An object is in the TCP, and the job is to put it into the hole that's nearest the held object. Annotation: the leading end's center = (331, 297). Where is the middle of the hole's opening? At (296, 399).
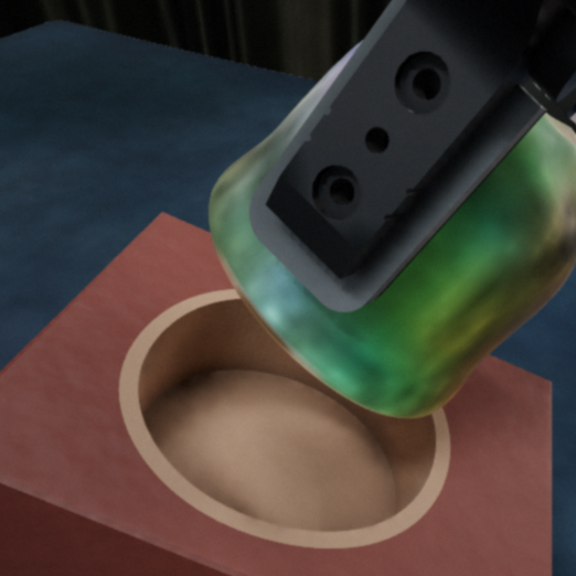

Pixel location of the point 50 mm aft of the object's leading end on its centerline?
(532, 100)
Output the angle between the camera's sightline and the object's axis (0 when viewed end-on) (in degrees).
67°
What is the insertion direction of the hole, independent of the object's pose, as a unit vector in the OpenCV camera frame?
[-0.34, 0.68, 0.65]
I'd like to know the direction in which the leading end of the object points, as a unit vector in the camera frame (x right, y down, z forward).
[-0.67, 0.58, 0.46]
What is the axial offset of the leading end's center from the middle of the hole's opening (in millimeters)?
22.2 mm
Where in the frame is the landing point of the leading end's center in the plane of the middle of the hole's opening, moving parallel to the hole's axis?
(300, 376)
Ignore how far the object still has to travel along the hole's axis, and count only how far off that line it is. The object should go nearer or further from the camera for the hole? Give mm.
Nearer, 7.1 mm.
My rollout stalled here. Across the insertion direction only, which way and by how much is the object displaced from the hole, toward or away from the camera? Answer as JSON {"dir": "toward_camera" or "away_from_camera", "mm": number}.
{"dir": "away_from_camera", "mm": 7.1}
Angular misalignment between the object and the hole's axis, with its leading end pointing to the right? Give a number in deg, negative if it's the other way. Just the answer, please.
-21
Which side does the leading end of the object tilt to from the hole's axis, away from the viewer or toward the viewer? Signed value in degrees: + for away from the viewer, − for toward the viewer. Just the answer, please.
-9
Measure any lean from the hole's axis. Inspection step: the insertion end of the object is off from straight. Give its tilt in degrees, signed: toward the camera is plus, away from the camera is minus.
9°
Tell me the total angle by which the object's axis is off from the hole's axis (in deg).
23°
